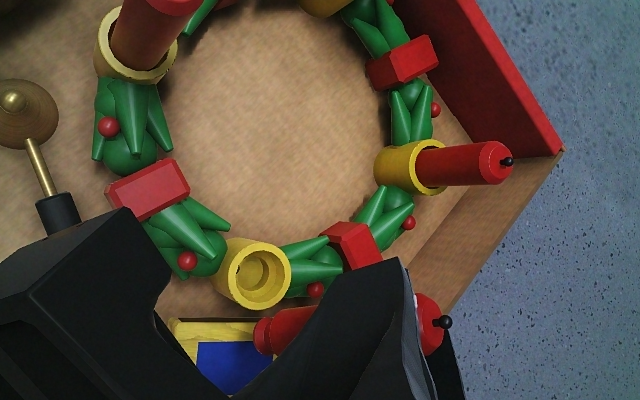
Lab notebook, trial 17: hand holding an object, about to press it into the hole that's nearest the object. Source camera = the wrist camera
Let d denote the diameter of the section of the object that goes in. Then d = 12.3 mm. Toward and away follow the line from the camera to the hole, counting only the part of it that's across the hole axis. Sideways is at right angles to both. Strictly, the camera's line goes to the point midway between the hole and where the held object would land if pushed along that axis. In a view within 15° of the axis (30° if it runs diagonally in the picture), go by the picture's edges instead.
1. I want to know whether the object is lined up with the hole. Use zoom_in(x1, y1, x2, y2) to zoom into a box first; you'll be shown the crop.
zoom_in(130, 150, 380, 400)
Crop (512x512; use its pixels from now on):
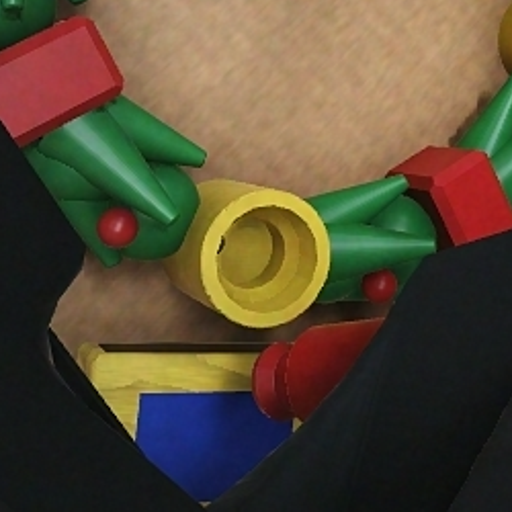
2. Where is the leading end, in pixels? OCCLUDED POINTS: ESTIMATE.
(275, 382)
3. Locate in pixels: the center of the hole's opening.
(268, 259)
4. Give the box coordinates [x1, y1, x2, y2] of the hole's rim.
[217, 206, 316, 312]
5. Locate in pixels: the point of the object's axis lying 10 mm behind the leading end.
(321, 378)
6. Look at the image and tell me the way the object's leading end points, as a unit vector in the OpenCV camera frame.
[-0.78, 0.22, 0.59]
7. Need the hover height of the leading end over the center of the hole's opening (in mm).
13.6
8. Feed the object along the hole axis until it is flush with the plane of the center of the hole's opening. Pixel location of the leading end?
(246, 362)
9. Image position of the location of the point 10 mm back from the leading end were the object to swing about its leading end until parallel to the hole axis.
(299, 397)
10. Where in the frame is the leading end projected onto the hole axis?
(298, 270)
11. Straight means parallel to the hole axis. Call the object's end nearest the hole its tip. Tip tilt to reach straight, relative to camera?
16.2° away from the camera.
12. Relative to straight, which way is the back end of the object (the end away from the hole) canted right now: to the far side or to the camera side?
Far side
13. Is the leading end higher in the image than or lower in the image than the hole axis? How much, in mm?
17.1 mm lower
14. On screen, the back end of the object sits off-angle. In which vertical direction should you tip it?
Down
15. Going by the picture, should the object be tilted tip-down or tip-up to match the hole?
tip-up
